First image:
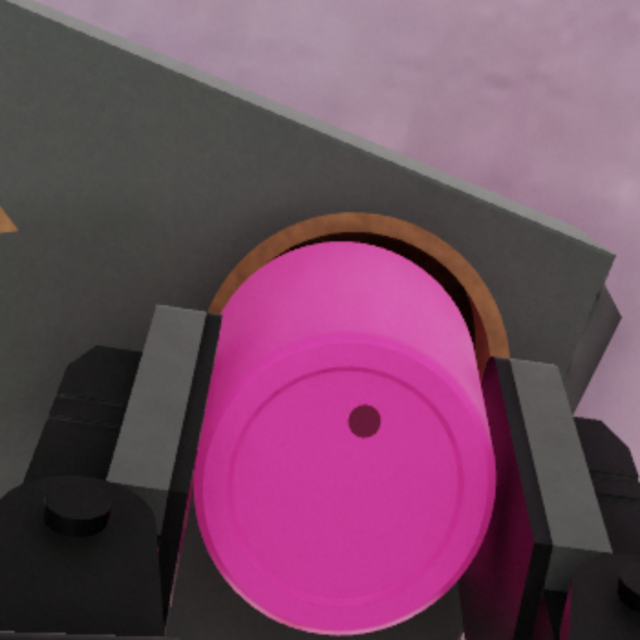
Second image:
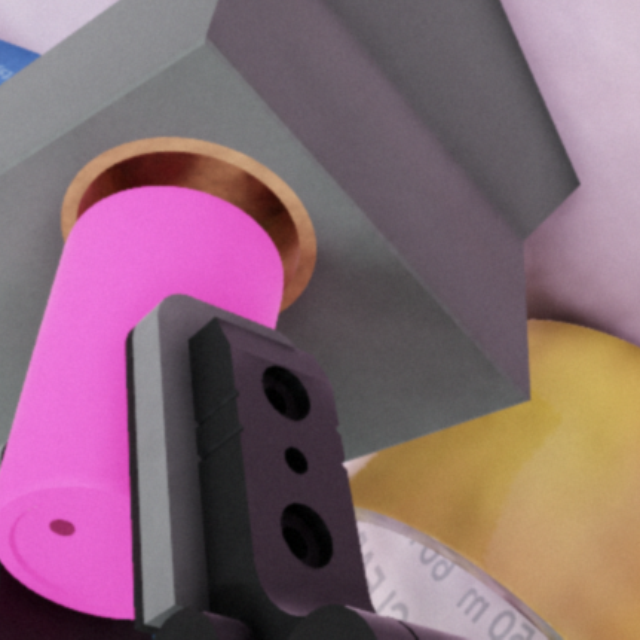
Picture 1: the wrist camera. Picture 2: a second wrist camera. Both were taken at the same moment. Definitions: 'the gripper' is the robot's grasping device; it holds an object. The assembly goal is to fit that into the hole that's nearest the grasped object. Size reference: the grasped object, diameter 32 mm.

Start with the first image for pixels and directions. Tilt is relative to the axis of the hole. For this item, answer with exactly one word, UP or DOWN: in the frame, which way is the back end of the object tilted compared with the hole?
DOWN

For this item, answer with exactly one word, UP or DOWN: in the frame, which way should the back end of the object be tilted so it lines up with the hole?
UP

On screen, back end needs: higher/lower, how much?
Higher, 2°

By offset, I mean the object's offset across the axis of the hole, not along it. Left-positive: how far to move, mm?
-1.7 mm

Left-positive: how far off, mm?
1.7 mm

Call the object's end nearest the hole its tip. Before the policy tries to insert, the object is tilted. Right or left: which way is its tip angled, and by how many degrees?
Left, 2 degrees

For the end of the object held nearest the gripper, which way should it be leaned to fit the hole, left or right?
left
